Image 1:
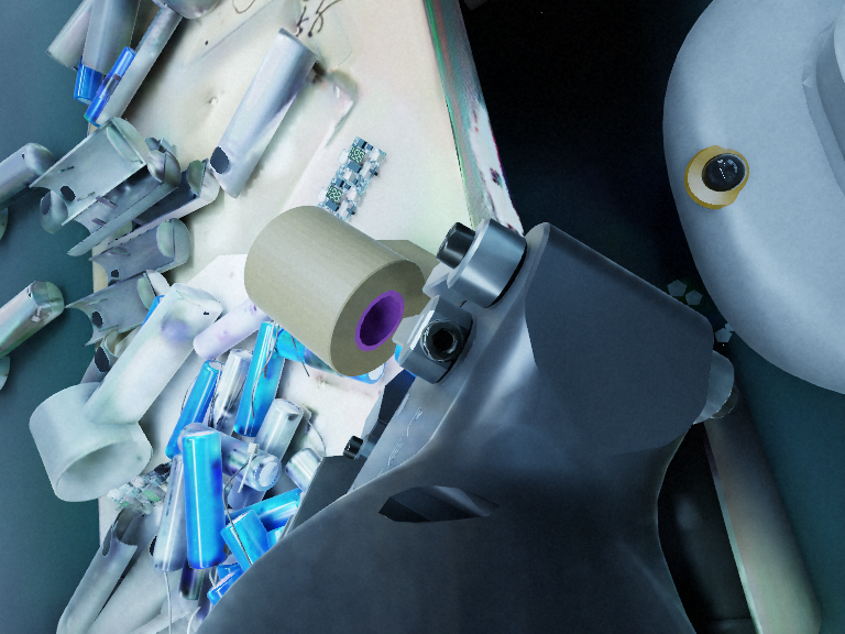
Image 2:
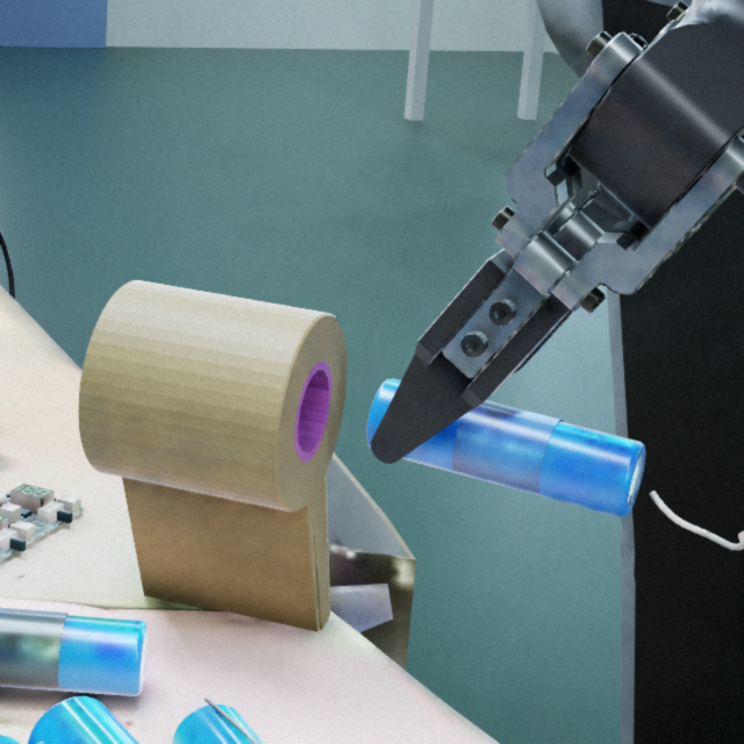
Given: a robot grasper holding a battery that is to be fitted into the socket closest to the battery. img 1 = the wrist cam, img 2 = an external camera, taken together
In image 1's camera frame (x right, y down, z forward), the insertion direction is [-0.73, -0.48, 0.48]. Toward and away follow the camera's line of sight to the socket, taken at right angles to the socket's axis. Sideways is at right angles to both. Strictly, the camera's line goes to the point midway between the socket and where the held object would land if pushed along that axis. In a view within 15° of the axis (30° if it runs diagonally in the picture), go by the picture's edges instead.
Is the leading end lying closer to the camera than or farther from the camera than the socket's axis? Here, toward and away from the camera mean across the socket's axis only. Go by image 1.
Closer

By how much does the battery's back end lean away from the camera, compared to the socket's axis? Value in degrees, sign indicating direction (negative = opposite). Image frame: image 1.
4

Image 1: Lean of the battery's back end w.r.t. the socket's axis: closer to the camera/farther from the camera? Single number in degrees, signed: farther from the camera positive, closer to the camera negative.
4
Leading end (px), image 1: (410, 340)
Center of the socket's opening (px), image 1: (381, 321)
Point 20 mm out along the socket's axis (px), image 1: (421, 349)
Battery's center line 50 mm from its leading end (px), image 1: (529, 429)
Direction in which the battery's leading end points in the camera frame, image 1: [-0.74, -0.53, 0.42]
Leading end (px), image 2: (379, 413)
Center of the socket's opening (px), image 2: (313, 413)
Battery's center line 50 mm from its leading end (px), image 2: (578, 465)
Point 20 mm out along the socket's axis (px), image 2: (391, 427)
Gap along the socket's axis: 16.2 mm
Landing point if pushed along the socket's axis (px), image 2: (315, 401)
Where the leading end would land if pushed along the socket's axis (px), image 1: (378, 318)

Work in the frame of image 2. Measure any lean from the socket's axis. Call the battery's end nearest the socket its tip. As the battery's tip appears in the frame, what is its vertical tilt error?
Tip tilted up

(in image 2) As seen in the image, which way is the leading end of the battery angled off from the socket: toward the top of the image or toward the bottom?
top
